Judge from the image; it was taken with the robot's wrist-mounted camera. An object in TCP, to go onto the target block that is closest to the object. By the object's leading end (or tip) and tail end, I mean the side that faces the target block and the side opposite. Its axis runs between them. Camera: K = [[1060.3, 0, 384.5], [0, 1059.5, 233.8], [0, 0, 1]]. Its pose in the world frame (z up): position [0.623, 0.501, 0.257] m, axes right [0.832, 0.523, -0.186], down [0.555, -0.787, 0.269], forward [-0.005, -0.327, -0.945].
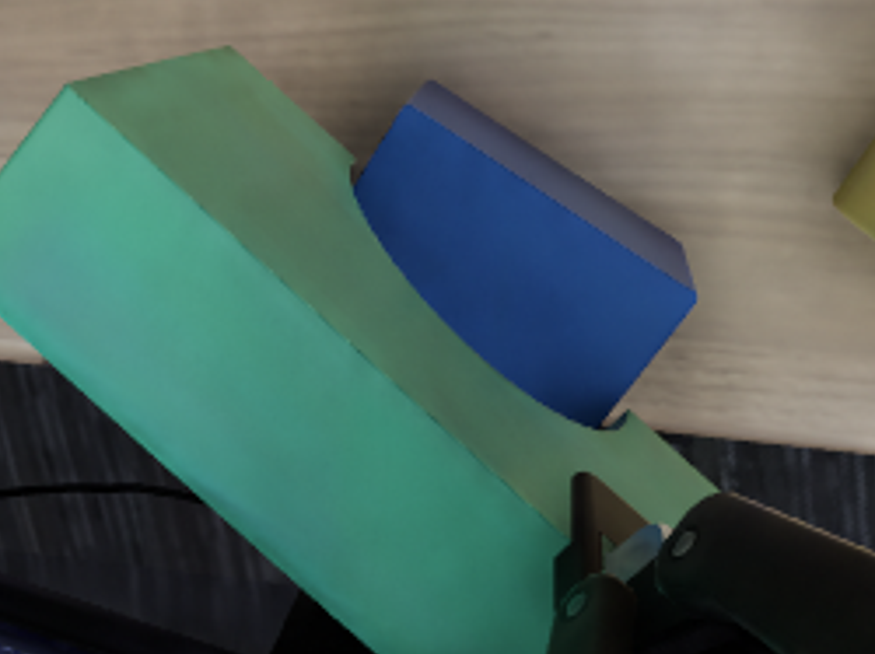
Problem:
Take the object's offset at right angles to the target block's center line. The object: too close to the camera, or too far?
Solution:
Too far

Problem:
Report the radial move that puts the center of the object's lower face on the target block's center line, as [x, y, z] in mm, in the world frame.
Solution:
[3.8, 2.4, 0.0]

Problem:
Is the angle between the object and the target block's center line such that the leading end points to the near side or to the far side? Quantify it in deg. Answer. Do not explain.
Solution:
1° to the far side

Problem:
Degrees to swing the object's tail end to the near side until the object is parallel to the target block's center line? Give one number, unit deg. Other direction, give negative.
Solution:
-1

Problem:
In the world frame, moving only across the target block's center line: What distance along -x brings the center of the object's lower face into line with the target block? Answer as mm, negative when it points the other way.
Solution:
-3.8

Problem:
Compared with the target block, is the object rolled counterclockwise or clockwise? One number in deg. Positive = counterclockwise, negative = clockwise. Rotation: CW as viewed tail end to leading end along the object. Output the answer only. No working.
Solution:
-9

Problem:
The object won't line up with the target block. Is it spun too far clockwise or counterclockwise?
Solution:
It's spun 9° too far clockwise.

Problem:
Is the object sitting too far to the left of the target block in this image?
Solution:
Yes

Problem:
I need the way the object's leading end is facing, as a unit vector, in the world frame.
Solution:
[0.01, -0.02, -1.00]
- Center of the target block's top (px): (458, 334)
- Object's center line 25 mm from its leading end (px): (419, 382)
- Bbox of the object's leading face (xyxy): [131, 43, 749, 613]
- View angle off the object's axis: 22°
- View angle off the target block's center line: 22°
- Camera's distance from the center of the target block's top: 23.7 cm
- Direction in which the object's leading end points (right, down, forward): [0.18, -0.25, 0.95]
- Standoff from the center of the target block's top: 3.2 mm
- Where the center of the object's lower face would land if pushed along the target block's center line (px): (438, 333)
